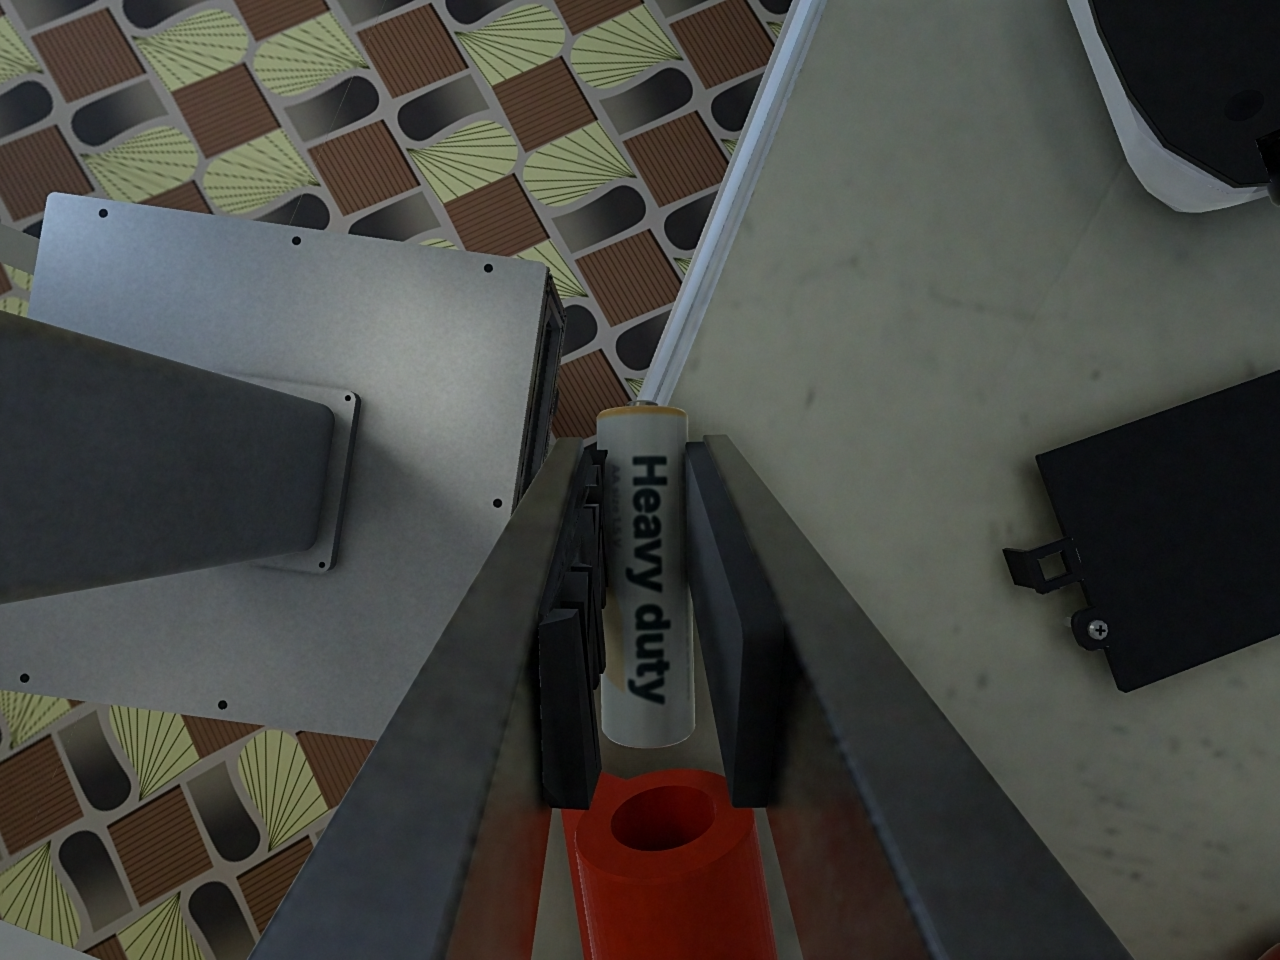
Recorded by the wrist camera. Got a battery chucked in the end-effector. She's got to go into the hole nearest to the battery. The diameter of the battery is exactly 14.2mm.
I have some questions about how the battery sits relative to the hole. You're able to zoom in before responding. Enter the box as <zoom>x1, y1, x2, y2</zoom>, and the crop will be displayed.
<zoom>300, 260, 980, 940</zoom>
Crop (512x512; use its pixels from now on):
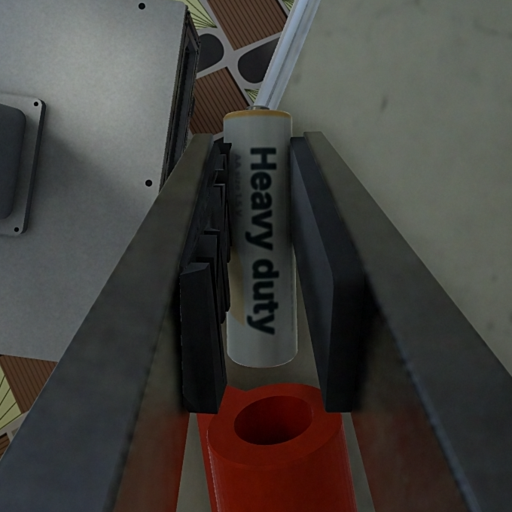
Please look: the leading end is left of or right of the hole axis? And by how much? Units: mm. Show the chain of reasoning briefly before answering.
Leading end at x=262, y=354, hole at x=273, y=418
Gap along the axis ≈ 11.3 mm
Pushed straight in, it lands at x=271, y=410
Its miss has a component of 0.9 px left
Scale that way ≈ 5.05 px/mm
Offset = 0.9 / 5.05 = 0.2 mm
Answer: 0.2 mm left
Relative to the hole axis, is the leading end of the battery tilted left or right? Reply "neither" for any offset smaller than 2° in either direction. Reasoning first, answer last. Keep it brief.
Leading end at x=262, y=354
50 mm back along its center line: x=257, y=109
If it were straight, that would be at x=223, y=111
The difference has a component of 33.9 px right
At about 4.84 px/mm, that's 33.9 / 4.84 = 7.0 mm
Its back end leans asin(7.0 / 50) = 8° that way, so its leading end points left
Answer: left
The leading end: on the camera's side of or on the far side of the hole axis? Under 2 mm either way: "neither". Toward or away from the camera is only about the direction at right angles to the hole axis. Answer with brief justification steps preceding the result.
Leading end at x=262, y=354, hole at x=273, y=418
Gap along the axis ≈ 11.3 mm
Pushed straight in, it lands at x=271, y=410
Its miss has a component of 7.8 px away from the camera
Scale that way ≈ 2.9 px/mm
Offset = 7.8 / 2.9 = 2.7 mm
Answer: far side
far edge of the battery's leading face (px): x=260, y=341
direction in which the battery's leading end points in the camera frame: [0.02, 1.00, -0.05]
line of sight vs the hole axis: 60°
